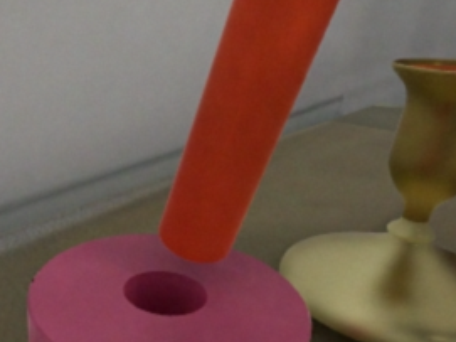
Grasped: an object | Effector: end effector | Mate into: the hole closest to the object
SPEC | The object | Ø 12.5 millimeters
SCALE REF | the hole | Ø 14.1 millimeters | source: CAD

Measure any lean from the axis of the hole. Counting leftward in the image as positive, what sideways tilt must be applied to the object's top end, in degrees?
11°

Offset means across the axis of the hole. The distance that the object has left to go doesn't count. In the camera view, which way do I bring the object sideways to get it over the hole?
To the left

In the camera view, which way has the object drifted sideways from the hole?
To the right

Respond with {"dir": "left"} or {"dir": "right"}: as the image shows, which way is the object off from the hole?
{"dir": "right"}

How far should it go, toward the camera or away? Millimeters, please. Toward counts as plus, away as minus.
+5.9 mm

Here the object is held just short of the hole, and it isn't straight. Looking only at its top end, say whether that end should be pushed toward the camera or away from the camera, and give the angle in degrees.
Away from the camera, 9°

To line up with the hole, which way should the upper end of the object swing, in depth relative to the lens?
Away from the lens

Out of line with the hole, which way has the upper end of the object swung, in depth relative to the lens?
Toward the lens
